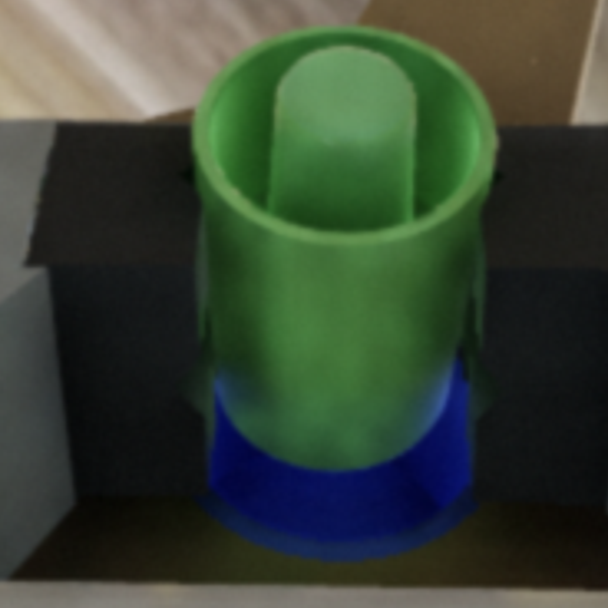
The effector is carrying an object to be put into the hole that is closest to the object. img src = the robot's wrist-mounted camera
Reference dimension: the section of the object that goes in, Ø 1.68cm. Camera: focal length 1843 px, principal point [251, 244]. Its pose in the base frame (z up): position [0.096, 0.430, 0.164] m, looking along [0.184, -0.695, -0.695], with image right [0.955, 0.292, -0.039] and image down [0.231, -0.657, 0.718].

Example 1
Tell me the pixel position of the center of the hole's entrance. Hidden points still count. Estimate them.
[333, 415]
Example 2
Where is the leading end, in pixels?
[331, 373]
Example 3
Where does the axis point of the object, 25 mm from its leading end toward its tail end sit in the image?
[345, 115]
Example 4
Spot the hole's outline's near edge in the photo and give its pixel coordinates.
[323, 540]
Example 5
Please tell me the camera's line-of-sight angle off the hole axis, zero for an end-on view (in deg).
39°
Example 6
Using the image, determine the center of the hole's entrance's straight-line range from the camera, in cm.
12.3 cm
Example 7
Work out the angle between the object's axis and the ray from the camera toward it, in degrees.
36°
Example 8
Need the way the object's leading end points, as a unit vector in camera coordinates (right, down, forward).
[0.00, 0.64, 0.77]
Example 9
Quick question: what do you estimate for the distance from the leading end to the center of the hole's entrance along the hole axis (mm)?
1.4 mm
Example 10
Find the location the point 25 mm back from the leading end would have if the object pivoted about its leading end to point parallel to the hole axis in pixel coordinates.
[355, 91]
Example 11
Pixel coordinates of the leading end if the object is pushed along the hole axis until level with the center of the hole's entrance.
[330, 386]
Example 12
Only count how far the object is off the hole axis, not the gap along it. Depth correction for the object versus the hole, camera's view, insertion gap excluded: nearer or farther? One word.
nearer
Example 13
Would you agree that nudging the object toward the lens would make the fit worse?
No
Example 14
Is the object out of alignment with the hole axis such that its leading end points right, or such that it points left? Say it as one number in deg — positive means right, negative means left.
+1
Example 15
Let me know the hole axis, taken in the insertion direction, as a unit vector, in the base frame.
[0.27, -0.96, 0.00]
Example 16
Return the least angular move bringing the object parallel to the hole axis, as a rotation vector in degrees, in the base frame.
[-4, -1, -1]
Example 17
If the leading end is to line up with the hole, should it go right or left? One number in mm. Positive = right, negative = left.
+0.4
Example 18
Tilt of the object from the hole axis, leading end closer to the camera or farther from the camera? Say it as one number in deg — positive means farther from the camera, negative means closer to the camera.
+5
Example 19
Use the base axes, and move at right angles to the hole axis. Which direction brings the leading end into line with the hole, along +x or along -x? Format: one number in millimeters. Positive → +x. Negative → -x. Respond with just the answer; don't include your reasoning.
+0.2
